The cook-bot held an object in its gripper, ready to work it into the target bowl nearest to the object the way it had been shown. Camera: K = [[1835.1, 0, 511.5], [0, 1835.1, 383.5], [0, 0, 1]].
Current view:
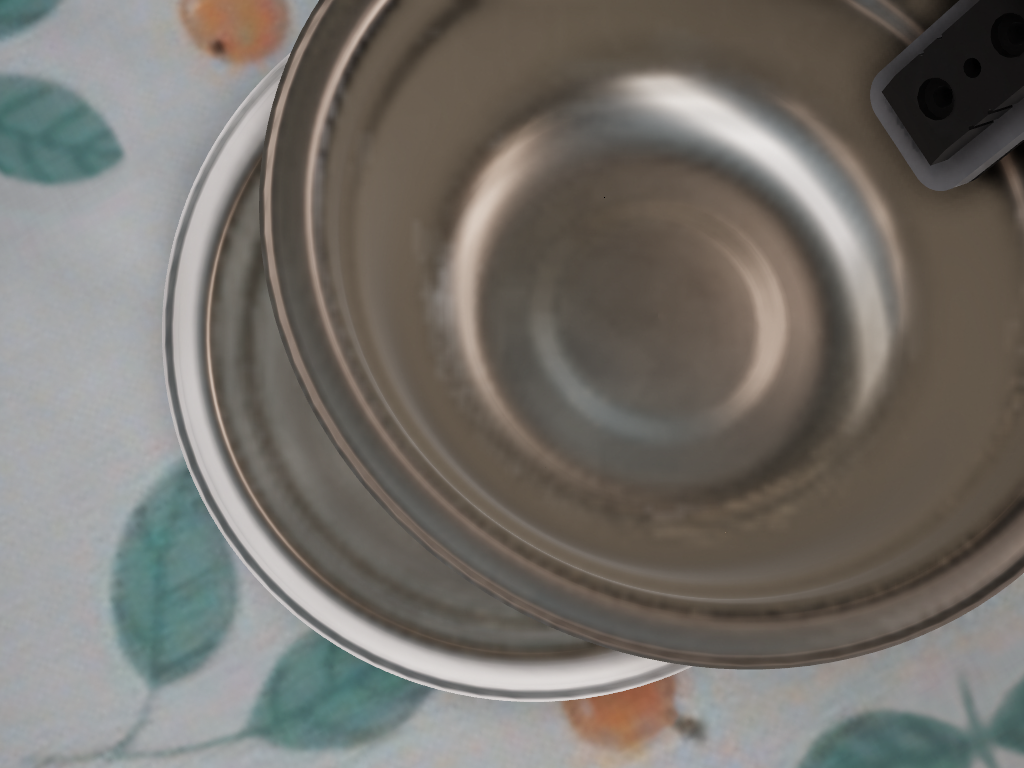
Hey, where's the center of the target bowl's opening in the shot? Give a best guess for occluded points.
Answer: [533, 325]
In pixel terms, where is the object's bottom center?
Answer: [655, 318]
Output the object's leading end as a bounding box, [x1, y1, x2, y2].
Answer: [446, 127, 859, 522]
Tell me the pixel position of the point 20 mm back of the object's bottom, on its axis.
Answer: [682, 274]
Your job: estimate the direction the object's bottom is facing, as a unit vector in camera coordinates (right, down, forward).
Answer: [-0.14, 0.31, 0.94]
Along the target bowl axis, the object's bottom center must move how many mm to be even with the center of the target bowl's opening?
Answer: Hard to tell when looking along the axis: about 4 to 38 mm. A look from the side would settle it.
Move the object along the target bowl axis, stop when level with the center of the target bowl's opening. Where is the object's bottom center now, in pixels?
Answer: [649, 330]
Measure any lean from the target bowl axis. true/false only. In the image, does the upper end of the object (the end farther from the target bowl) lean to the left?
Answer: false
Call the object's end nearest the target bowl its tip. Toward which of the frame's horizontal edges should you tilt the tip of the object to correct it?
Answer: Toward the top edge
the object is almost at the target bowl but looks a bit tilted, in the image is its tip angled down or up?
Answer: its tip is angled down.
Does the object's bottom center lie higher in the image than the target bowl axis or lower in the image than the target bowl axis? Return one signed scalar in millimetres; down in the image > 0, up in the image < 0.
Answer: 0.9
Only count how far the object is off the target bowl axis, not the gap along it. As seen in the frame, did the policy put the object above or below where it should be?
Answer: Below
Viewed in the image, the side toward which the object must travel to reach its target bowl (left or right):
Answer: Left
